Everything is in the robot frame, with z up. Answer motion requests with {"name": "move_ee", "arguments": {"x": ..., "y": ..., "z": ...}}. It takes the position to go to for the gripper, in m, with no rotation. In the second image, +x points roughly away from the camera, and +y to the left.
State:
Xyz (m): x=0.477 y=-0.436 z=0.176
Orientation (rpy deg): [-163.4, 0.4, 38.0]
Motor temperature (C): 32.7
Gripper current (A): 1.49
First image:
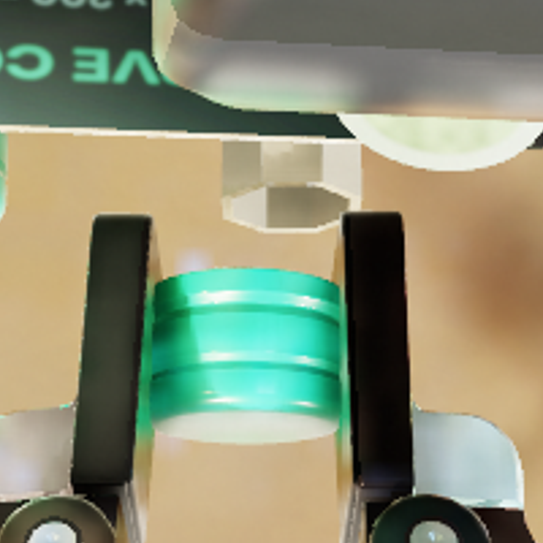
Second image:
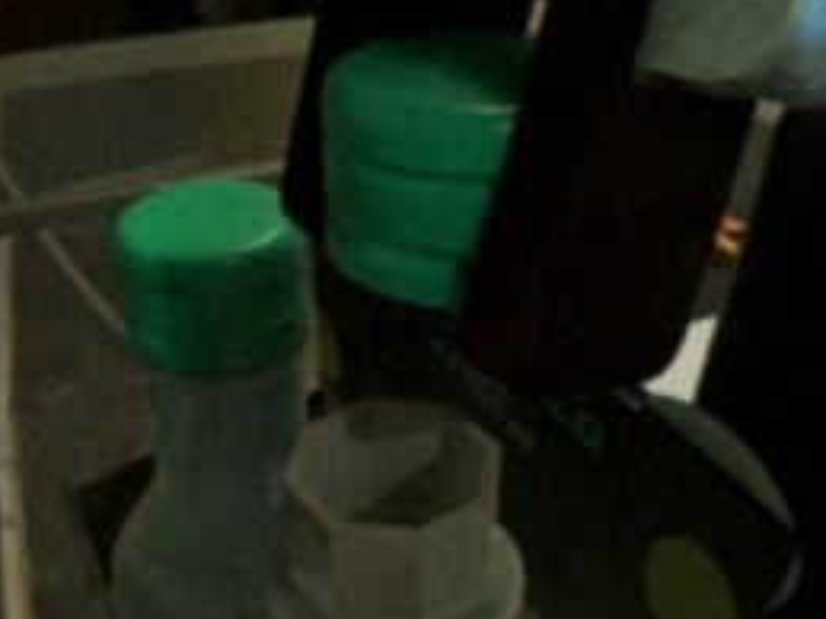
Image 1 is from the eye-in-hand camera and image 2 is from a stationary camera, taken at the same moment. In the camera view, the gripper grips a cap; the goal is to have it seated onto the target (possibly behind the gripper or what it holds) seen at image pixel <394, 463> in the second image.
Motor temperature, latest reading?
32.7 C

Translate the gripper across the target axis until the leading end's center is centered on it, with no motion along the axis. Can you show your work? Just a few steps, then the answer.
Now at x=0.477 y=-0.436 z=0.176
Move by x=-0.012 y=0.006 z=0.000
x: 0.477 - 0.012 = 0.465
y: -0.436 + 0.006 = -0.430
z: 0.176 + 0.000 = 0.176
So: {"name": "move_ee", "arguments": {"x": 0.465, "y": -0.430, "z": 0.176}}
